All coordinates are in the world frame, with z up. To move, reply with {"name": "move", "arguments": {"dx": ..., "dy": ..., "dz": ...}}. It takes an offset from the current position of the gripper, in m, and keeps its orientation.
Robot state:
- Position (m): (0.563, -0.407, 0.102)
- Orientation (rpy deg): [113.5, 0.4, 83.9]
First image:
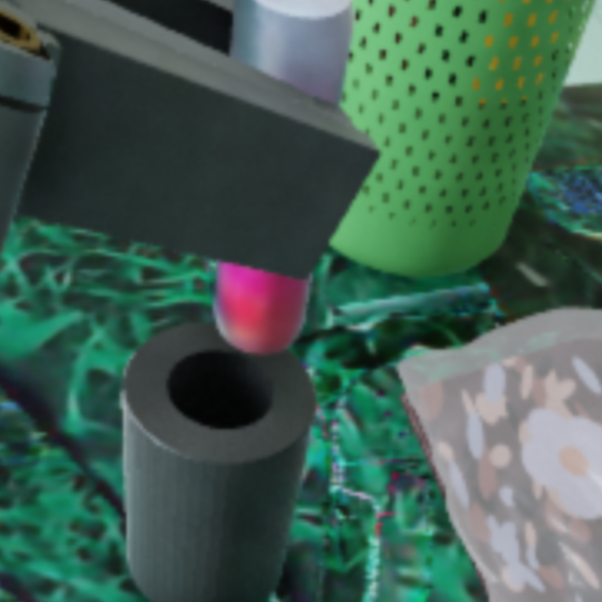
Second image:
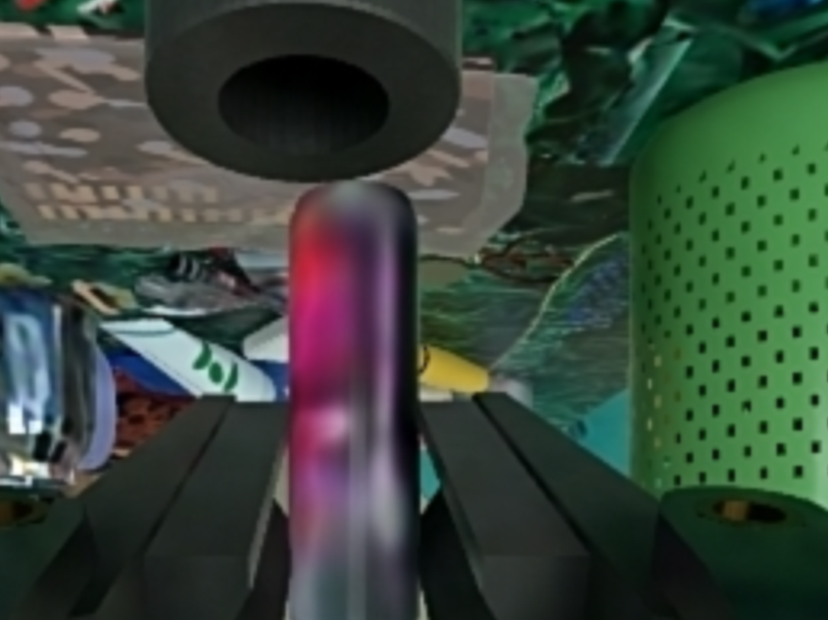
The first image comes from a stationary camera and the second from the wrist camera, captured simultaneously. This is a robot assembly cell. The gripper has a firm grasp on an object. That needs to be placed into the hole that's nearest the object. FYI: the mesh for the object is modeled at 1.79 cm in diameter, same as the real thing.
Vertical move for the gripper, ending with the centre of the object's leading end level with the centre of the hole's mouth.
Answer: {"name": "move", "arguments": {"dx": 0.000, "dy": 0.000, "dz": -0.008}}
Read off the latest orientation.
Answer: [113.5, 0.4, 83.9]
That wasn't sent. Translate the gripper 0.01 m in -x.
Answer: {"name": "move", "arguments": {"dx": -0.010, "dy": 0.000, "dz": 0.000}}
